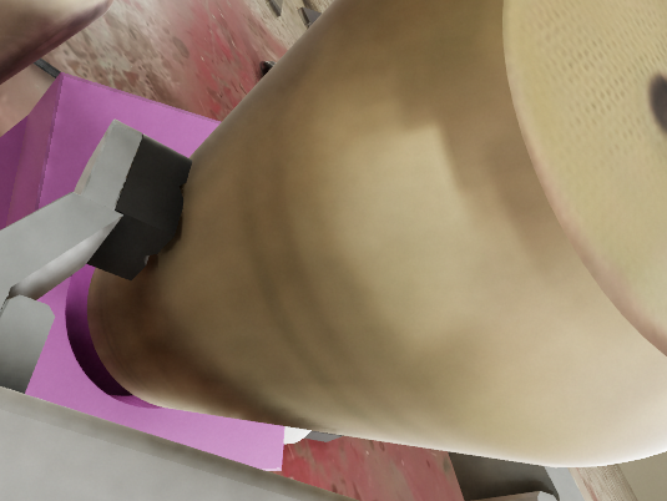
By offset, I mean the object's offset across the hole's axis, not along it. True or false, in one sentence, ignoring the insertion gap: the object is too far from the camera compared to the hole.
False, it is not too far from the camera.
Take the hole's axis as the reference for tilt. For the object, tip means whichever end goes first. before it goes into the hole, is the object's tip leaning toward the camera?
no
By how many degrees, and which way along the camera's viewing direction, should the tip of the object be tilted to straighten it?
4° toward the camera
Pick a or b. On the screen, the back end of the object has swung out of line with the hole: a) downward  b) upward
b
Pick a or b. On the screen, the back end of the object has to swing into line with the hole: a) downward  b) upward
a
